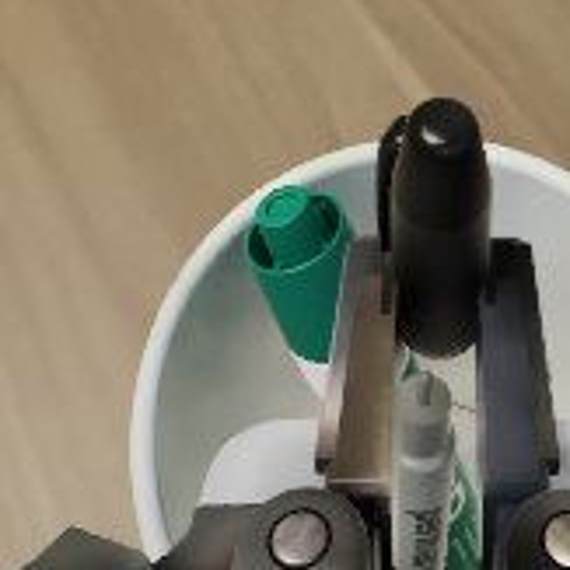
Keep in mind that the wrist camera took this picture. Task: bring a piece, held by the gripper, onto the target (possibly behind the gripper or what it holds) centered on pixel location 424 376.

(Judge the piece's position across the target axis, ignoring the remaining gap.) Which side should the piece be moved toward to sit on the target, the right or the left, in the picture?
left
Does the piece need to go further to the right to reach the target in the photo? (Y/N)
N
